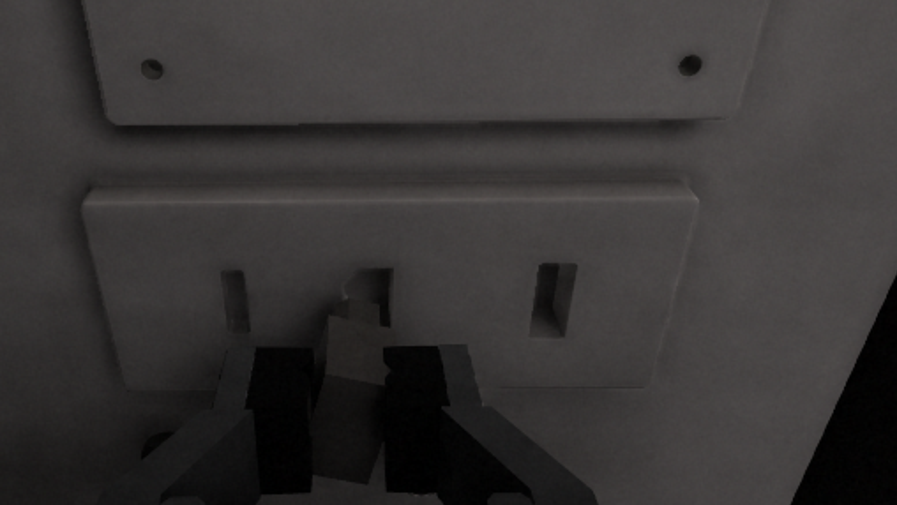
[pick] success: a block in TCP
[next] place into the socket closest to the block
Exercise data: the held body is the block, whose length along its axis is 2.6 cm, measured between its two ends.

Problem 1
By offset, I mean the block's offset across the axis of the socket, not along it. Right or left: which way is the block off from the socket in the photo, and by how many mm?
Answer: Left, 4.0 mm

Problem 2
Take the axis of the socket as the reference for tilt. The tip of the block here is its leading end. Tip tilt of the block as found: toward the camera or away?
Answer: As found, the tip is tilted 6° away from the camera.

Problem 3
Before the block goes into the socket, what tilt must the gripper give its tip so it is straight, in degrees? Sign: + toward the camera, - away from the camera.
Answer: +6°

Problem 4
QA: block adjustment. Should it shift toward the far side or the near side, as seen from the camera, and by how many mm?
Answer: Near side, 1.5 mm

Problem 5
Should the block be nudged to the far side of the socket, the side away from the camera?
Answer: No

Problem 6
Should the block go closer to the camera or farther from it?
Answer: Closer
